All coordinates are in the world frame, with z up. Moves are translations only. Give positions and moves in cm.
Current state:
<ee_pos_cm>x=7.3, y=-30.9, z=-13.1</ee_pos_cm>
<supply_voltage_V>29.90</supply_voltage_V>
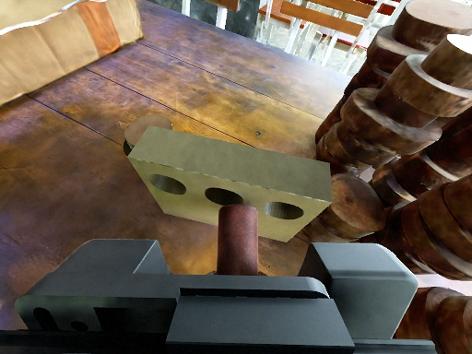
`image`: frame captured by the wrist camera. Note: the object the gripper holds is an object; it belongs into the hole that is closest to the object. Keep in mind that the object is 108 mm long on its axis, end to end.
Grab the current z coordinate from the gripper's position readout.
-13.1
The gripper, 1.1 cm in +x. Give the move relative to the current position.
x=1.1, y=0.0, z=0.0
